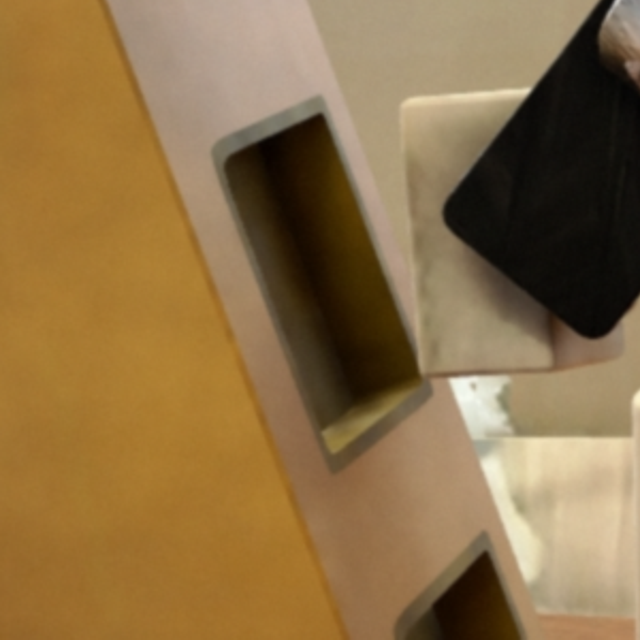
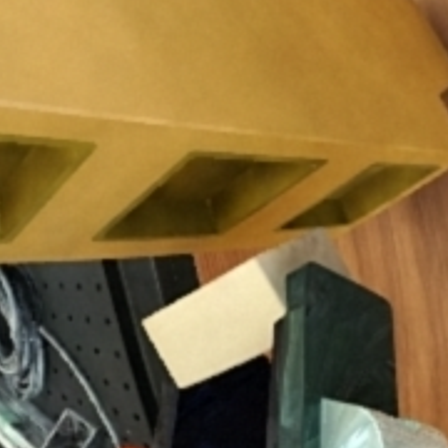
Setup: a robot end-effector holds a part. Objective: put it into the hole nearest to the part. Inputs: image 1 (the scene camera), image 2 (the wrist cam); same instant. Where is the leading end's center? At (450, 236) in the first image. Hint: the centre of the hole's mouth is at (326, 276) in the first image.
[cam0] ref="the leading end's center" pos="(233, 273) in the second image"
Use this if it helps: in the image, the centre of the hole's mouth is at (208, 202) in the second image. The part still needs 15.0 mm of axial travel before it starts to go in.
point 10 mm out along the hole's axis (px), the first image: (408, 248)
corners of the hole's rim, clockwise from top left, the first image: (217, 159), (322, 111), (425, 383), (330, 457)
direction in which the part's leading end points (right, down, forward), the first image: [-0.96, 0.08, 0.26]
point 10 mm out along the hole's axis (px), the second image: (224, 248)
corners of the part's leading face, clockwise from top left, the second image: (135, 323), (254, 256), (324, 223), (218, 285)
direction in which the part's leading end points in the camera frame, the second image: [-0.49, -0.83, 0.26]
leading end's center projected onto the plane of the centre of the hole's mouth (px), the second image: (208, 203)
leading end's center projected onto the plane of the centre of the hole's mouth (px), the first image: (326, 279)
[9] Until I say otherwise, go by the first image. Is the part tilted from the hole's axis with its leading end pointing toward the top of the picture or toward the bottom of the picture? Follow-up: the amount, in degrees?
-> 13° up
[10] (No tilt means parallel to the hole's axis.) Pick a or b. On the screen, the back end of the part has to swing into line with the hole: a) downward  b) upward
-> b
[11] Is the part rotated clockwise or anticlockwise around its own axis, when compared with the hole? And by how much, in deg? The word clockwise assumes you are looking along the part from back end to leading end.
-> 10° clockwise
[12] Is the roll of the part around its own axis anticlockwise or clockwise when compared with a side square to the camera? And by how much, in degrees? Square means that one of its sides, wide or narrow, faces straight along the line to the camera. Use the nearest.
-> 1° clockwise
